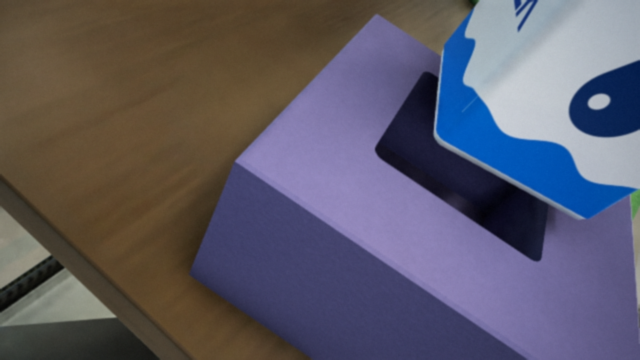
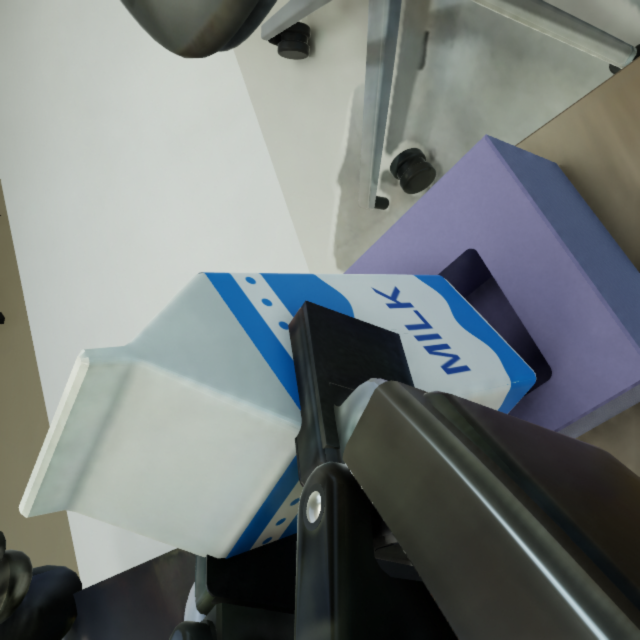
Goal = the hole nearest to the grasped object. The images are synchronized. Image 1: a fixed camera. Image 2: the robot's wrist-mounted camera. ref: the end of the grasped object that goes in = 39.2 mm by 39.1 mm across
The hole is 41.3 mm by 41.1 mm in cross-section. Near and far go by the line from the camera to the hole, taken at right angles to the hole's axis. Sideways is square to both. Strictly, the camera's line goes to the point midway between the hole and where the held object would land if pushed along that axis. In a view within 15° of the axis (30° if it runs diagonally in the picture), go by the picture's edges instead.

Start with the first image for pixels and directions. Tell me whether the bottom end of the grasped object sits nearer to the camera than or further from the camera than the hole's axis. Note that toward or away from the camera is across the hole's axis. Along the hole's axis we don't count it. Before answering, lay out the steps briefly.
The first image: leading end at (501, 130), hole at (474, 153)
The second image: leading end at (450, 373), hole at (455, 350)
Let g be the gap along the axis, d the offset away from the first image's camera, and s the offset to the right in the first image
s ≈ 0.5 mm
In the first image it looks 8.0 mm out along the axis: 0.84 g + 0.53 d = 8.0
In the second image it looks 6.1 mm across the axis (down is positive): 0.97 d + 0.26 s = 6.1
Solving: g = 5.6 mm, d = 6.2 mm
Answer: further
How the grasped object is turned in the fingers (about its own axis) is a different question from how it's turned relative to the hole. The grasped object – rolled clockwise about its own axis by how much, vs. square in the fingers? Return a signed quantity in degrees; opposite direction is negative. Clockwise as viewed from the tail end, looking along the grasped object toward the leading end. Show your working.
Across its leading end, its midline runs from (434, 91) to (564, 166)
Square in the fingers, that would run from (434, 88) to (564, 169)
So it's rolled about 4° anticlockwise
Answer: -4
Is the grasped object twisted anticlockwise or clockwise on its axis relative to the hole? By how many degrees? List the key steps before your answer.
Across its leading end, its midline runs from (434, 91) to (564, 166)
Matched to the hole, that would run from (436, 82) to (564, 177)
So it's rolled about 13° anticlockwise
Answer: anticlockwise, 13°
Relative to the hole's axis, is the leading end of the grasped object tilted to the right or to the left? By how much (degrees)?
left, 3°
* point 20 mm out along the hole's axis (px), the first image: (534, 92)
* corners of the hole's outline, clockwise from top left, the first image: (424, 67), (555, 154), (540, 266), (371, 152)
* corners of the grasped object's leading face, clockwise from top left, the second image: (444, 274), (544, 376), (455, 473), (374, 371)
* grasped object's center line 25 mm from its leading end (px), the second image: (390, 384)
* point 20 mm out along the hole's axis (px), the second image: (413, 353)
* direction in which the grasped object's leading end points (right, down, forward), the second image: [0.71, -0.04, 0.70]
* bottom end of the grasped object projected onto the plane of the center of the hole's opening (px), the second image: (460, 372)
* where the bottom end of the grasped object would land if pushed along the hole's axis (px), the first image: (486, 145)
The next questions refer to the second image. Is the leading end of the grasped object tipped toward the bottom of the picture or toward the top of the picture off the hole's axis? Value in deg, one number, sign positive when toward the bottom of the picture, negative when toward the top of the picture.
-2
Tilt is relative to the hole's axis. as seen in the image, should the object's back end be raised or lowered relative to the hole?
it should be raised.
